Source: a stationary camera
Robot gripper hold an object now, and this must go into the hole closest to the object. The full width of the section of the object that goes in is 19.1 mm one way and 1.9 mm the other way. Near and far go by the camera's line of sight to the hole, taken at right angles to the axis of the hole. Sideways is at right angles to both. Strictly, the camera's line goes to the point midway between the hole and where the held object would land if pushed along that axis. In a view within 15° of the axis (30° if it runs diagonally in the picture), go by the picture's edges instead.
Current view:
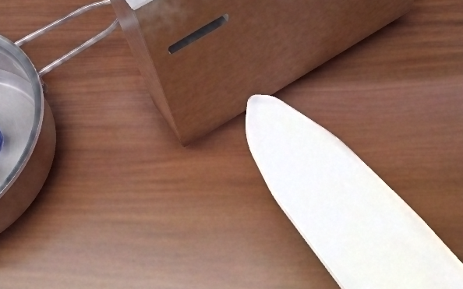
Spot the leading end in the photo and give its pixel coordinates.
[251, 96]

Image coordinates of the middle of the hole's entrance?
[198, 33]

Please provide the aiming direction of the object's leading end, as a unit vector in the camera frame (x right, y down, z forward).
[-0.53, -0.78, 0.33]

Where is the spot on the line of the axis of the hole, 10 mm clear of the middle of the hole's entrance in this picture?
[216, 55]

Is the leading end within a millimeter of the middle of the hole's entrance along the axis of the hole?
no

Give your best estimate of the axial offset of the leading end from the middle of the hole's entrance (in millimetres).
27 mm

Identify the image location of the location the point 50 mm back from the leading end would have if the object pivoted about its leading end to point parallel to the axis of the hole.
[377, 249]

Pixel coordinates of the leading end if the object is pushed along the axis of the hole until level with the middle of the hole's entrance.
[200, 33]

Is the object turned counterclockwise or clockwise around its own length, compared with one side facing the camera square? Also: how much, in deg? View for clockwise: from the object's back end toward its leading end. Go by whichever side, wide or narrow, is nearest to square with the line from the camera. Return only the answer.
clockwise, 15 deg

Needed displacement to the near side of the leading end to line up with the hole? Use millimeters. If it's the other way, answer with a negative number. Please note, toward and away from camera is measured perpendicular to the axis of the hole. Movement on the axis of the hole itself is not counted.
1

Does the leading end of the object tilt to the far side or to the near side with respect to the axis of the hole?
near side

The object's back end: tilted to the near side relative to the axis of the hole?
no

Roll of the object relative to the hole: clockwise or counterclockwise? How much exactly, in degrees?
counterclockwise, 3 deg

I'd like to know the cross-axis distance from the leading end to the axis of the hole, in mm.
1 mm
